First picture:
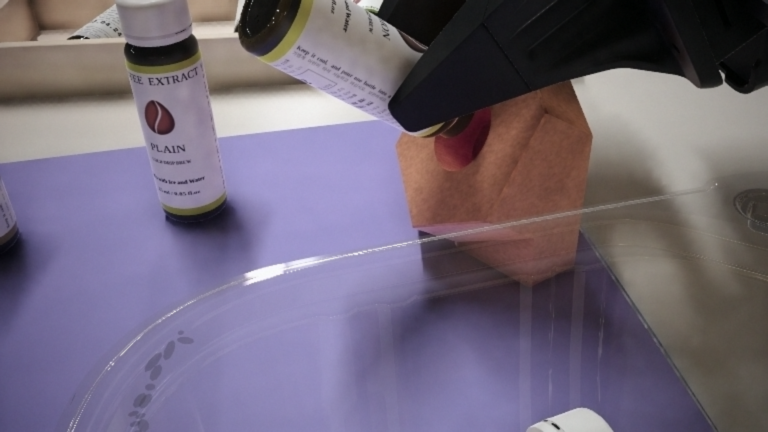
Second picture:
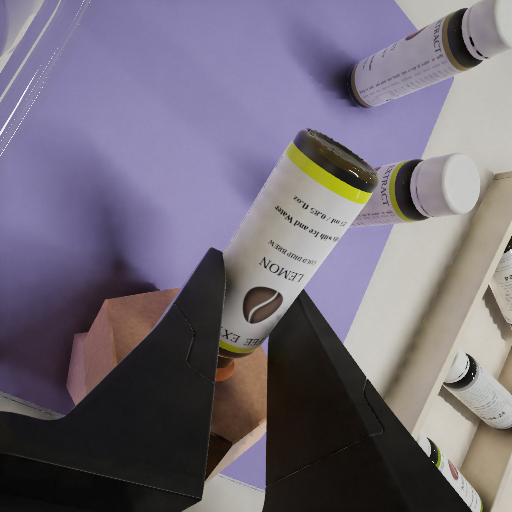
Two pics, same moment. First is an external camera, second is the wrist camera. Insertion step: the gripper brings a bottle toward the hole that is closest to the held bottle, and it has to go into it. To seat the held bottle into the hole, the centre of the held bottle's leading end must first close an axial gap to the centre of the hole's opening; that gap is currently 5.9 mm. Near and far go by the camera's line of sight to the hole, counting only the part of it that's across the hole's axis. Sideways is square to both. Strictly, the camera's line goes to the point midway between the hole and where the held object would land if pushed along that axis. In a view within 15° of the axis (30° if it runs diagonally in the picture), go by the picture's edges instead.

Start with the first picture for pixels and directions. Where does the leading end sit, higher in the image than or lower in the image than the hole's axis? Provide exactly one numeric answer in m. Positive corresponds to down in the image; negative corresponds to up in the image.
-0.0045
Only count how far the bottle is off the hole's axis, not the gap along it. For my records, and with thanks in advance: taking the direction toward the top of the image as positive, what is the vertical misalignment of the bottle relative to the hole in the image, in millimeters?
+4.5 mm
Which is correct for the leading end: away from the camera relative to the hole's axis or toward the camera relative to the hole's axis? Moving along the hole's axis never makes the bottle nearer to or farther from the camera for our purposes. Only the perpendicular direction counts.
toward
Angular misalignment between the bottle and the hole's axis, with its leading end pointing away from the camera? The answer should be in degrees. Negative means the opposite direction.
3
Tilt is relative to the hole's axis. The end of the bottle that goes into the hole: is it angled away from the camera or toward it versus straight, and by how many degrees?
Away from the camera, 3°
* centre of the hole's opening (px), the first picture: (461, 131)
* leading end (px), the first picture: (455, 112)
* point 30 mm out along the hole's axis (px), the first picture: (384, 98)
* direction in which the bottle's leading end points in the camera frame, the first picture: [0.73, 0.29, 0.62]
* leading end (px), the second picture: (210, 347)
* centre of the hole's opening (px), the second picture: (200, 350)
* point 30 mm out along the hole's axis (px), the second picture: (247, 279)
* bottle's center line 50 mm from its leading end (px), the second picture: (297, 217)
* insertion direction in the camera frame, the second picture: [-0.51, 0.79, 0.34]
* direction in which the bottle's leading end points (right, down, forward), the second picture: [-0.49, 0.76, 0.42]
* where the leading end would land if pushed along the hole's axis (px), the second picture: (201, 361)
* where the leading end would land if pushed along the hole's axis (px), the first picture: (470, 119)
